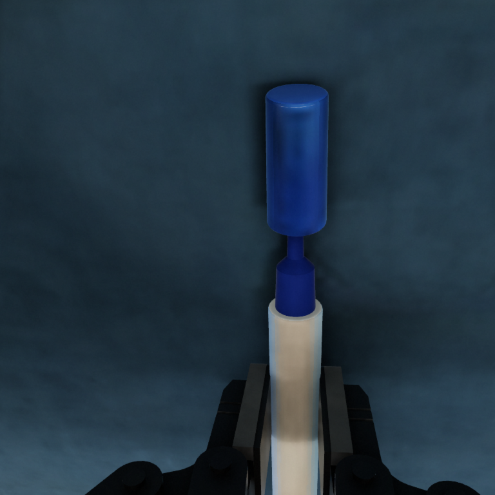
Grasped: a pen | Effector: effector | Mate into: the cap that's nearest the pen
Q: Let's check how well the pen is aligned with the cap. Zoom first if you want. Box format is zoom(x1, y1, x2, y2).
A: zoom(210, 150, 380, 320)
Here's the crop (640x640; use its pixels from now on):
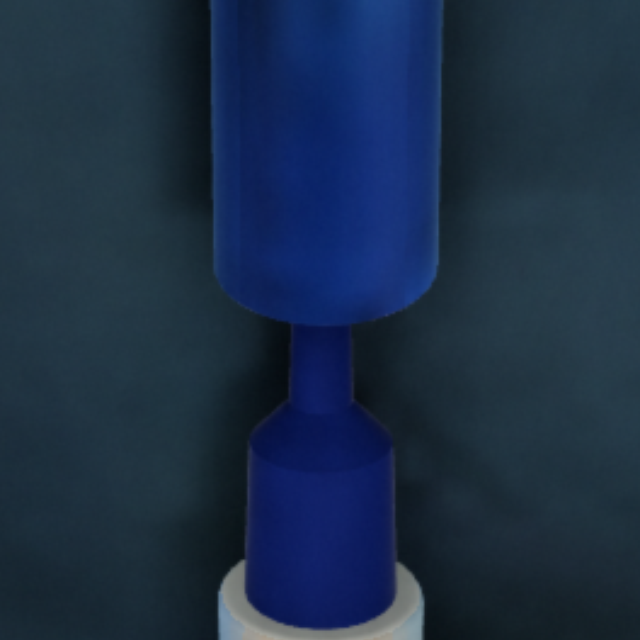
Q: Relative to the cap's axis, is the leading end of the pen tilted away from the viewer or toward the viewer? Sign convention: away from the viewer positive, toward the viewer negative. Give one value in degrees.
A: 11.4
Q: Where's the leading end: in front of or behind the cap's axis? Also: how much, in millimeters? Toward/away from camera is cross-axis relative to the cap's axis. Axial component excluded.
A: 4 mm behind
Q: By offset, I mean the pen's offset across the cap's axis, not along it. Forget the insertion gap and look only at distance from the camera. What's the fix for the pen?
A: Move it toward the camera.
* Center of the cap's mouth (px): (325, 263)
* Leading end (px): (321, 306)
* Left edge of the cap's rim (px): (221, 264)
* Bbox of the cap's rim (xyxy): [222, 210, 428, 322]
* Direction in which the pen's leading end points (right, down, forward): [-0.04, -0.91, -0.41]
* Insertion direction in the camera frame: [-0.06, -0.81, -0.58]
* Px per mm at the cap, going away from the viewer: 8.5
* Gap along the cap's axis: 6 mm
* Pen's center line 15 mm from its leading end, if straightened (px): (321, 479)
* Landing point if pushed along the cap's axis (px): (321, 229)
